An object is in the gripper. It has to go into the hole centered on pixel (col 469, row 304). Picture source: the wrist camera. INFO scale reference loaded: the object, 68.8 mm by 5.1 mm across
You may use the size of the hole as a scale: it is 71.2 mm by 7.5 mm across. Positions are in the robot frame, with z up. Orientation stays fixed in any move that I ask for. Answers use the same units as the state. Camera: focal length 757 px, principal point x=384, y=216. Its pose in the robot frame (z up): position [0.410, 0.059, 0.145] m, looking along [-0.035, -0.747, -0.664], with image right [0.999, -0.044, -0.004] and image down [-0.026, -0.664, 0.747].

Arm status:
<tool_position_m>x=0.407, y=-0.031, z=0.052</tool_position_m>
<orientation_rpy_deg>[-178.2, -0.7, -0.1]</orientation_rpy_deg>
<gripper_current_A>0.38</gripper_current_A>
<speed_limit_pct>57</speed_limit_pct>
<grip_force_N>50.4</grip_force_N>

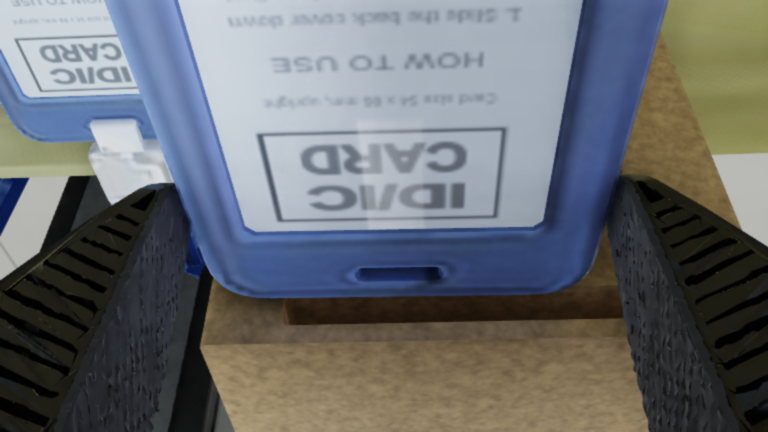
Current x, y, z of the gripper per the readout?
x=0.407, y=-0.031, z=0.052

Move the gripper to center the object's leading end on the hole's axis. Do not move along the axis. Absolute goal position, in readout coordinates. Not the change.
x=0.420, y=-0.031, z=0.054

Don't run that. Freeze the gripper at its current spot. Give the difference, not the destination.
x=0.000, y=0.000, z=0.000

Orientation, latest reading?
[-178.2, -0.7, -0.1]
